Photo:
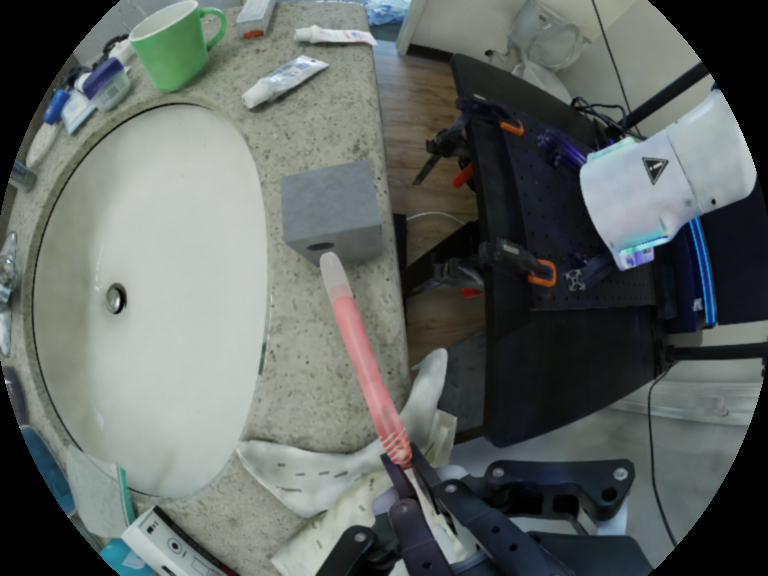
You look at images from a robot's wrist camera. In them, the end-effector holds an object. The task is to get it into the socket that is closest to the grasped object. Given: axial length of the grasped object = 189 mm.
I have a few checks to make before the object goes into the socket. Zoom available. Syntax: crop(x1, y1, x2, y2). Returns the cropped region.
crop(260, 210, 380, 330)
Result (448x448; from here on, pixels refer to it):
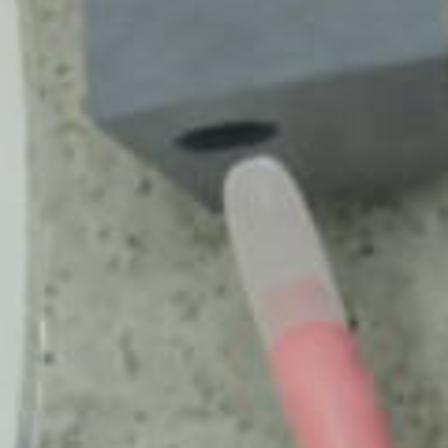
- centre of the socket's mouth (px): (226, 137)
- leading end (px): (250, 164)
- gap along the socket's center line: 4 mm
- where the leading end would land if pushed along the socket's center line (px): (246, 136)

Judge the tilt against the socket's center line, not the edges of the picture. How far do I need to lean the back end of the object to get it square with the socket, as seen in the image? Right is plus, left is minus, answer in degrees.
-9.1°

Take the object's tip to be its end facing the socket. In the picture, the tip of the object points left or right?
left

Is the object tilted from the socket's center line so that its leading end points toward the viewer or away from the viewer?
away

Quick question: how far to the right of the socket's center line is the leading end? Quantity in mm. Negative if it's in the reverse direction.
+3

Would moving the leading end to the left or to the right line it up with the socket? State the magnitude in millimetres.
3 mm left
